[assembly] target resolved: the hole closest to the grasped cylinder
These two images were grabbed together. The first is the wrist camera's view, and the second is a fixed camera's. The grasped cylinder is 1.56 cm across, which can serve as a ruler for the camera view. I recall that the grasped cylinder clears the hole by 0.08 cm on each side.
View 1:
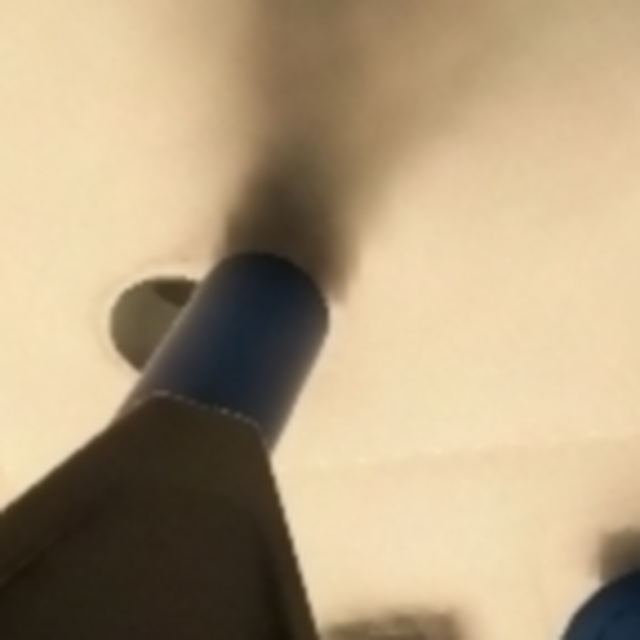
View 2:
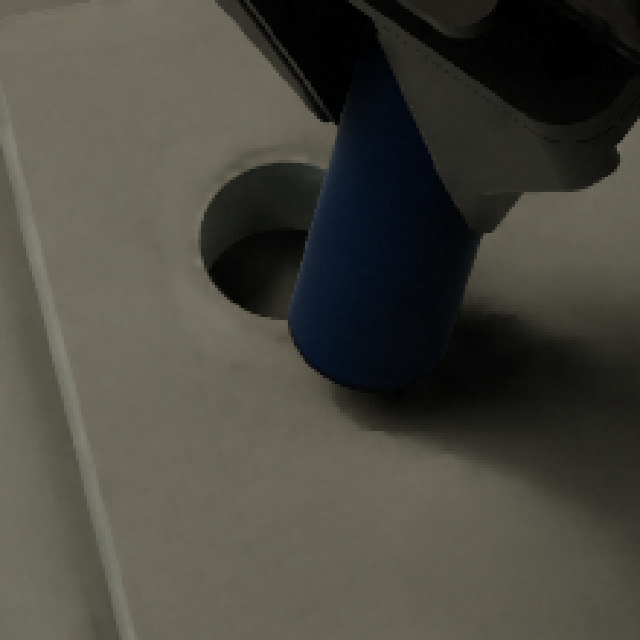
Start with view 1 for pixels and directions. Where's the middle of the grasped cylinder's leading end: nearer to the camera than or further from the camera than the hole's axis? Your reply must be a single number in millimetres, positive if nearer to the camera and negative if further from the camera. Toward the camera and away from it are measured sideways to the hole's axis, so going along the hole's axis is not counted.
+10.2
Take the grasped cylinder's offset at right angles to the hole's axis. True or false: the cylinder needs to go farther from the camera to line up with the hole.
True
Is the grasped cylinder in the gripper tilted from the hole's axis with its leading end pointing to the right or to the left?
right
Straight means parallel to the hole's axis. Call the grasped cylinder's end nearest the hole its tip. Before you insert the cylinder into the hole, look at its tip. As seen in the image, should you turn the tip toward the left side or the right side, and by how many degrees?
The left side, 10 degrees
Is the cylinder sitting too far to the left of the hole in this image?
No
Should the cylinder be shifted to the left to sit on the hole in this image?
Yes
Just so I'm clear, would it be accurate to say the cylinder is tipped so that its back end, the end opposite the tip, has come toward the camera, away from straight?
Yes
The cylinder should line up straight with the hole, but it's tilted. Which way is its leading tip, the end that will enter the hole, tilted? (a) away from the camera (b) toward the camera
a
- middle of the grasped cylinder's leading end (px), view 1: [265, 309]
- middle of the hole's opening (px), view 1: [179, 333]
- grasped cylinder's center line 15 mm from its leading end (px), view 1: [222, 386]
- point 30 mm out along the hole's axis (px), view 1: [119, 534]
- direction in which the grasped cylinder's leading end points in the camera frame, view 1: [0.27, -0.35, 0.90]
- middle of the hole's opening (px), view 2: [289, 240]
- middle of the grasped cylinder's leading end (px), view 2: [367, 328]
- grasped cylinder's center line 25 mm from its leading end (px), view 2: [413, 172]
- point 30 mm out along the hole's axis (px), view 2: [295, 87]
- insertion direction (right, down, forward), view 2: [-0.08, 0.50, 0.86]
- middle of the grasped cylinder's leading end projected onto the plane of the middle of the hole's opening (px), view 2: [366, 344]
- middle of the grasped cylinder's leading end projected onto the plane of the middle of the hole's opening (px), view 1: [269, 289]
